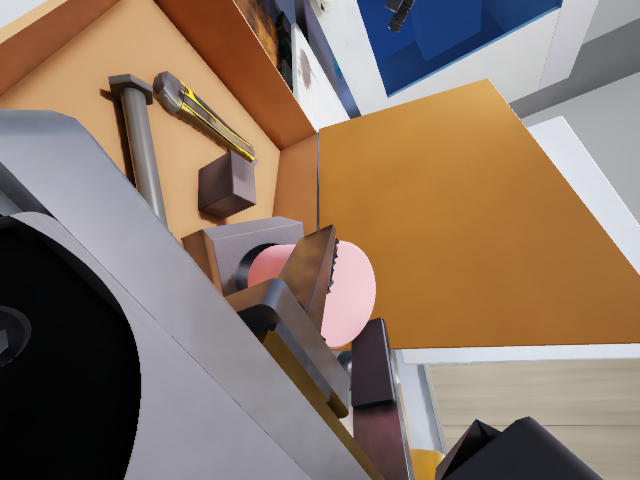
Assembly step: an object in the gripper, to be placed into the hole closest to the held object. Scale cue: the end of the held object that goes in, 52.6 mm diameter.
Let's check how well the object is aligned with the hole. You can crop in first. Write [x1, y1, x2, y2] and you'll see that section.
[220, 190, 410, 380]
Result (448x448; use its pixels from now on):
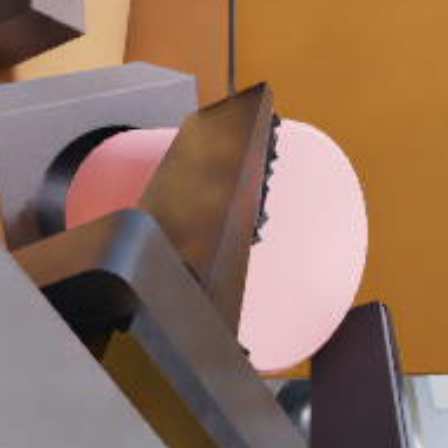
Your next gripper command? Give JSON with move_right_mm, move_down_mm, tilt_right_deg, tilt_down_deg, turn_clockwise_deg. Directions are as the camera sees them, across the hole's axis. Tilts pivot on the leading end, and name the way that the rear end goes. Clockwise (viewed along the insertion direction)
{"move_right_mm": -3.7, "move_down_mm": 1.8, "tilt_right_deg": -4, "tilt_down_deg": 11, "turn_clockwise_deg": 0}
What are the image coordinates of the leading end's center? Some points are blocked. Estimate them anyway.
(142, 207)
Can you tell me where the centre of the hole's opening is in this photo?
(114, 199)
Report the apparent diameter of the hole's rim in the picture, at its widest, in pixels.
157
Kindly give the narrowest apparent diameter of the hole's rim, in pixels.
135
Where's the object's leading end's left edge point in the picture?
(65, 225)
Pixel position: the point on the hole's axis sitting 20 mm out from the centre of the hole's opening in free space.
(136, 218)
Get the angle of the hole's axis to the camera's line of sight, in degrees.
28
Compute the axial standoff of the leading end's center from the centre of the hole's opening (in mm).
16.4
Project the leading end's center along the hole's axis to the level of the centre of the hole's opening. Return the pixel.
(123, 192)
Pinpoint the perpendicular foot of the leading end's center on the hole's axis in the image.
(131, 215)
